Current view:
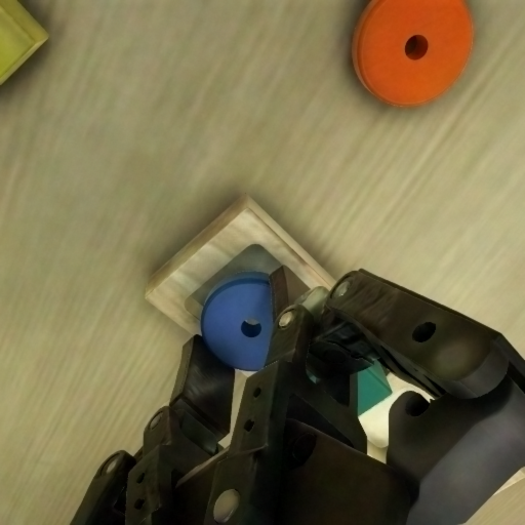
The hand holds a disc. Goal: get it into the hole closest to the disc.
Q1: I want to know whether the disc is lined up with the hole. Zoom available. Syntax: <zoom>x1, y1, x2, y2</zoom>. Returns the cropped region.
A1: <zoom>110, 170, 350, 410</zoom>
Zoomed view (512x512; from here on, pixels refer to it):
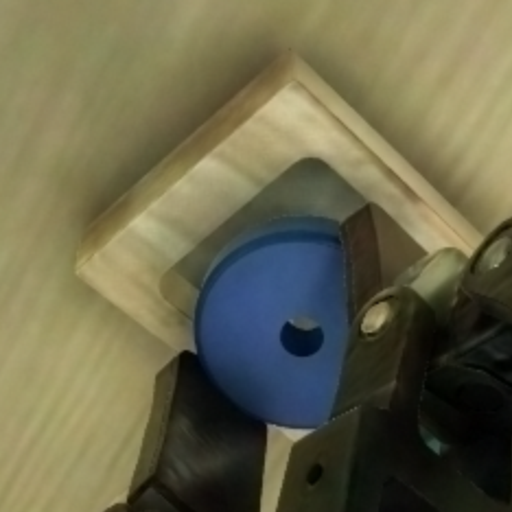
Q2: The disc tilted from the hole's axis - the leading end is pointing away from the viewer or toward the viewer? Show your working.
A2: If it were straight, the disc would be seen about 36° from end-on
It's seen about 26° from end-on
Its back end leans 36 - 26 = 10° toward the viewer, so its leading end points away from the viewer
Final answer: away
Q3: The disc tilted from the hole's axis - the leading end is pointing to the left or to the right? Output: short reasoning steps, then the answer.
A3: Leading end at (306, 310)
10 mm back along its center line: (301, 336)
If it were straight, that would be at (310, 344)
The difference has a component of 7.6 px to the left
At about 5.87 px/mm, that's 7.6 / 5.87 = 1.3 mm
Its back end leans asin(1.3 / 10) = 7° that way, so its leading end points to the right
Final answer: right
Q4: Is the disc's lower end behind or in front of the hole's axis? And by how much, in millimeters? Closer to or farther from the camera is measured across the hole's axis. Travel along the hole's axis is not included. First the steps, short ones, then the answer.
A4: Leading end at (306, 310), hole at (303, 284)
Gap along the axis ≈ 6.0 mm
Pushed straight in, it lands at (303, 291)
Its miss has a component of 7.1 px away from the viewer
Scale that way ≈ 4.52 px/mm
Offset = 7.1 / 4.52 = 1.6 mm
Final answer: behind, 1.6 mm
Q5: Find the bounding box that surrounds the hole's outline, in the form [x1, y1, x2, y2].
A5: [148, 147, 454, 403]
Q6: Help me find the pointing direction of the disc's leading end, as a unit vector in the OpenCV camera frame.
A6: [0.06, -0.34, 0.94]
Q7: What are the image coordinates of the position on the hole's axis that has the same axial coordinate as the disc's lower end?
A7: (306, 303)
